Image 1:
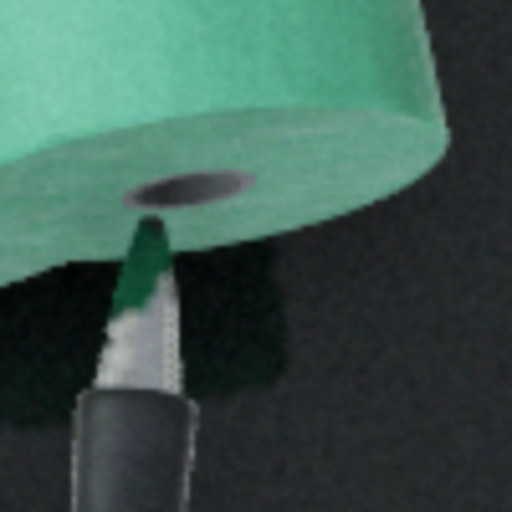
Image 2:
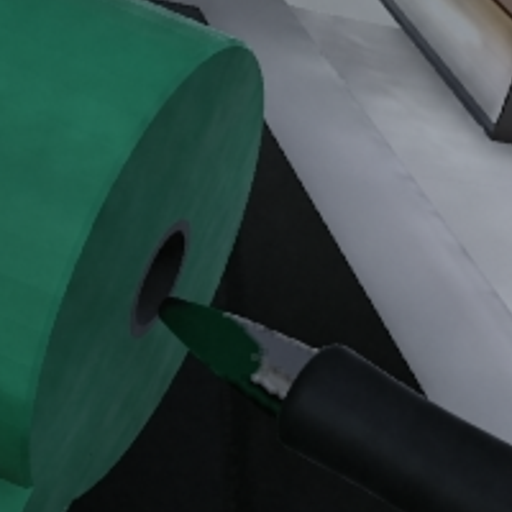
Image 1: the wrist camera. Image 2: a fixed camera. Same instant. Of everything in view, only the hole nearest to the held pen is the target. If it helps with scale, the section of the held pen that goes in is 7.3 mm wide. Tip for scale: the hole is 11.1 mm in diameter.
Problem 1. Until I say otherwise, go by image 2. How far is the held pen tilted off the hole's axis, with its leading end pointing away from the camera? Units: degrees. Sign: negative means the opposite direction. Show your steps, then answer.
If it were straight, the held pen would be seen about 75° from end-on
It's seen about 64° from end-on
Its back end leans 75 - 64 = 11° closer to the camera, so its leading end points farther from the camera
Answer: 11
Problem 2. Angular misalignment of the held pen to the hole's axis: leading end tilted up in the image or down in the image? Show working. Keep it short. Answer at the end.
Leading end at [164, 306]
30 mm back along its center line: [406, 450]
If it were straight, that would be at [429, 418]
The difference has a component of 37.0 px down in the image
At about 9.89 px/mm, that's 37.0 / 9.89 = 3.7 mm
Its back end leans asin(3.7 / 30) = 7° that way, so its leading end points up in the image
Answer: up
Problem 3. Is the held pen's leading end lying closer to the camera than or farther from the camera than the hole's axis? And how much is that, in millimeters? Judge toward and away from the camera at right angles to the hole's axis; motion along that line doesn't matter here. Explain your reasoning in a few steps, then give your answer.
Image 2: leading end at [164, 306], hole at [161, 278]
Image 1: leading end at [152, 219], hole at [189, 190]
Let g be the gap along the axis, d the offset away from image 2's camera, and s the offset downward in image 2
s ≈ 2.6 mm
In image 2 it looks 1.4 mm out along the axis: 0.96 g + 0.27 d = 1.4
In image 1 it looks -4.1 mm across the axis (right is positive): 0.76 d - 0.65 s = -4.1
Solving: g = 2.4 mm, d = -3.2 mm
Answer: closer, 3.2 mm
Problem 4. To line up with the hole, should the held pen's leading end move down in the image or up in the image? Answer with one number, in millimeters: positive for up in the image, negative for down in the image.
2.6
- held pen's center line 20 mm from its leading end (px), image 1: [135, 418]
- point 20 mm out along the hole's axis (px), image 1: [221, 386]
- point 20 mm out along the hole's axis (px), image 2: [333, 351]
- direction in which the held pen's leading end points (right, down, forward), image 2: [-0.85, -0.48, 0.21]
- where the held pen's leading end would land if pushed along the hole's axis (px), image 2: [143, 297]
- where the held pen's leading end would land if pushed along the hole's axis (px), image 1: [148, 196]
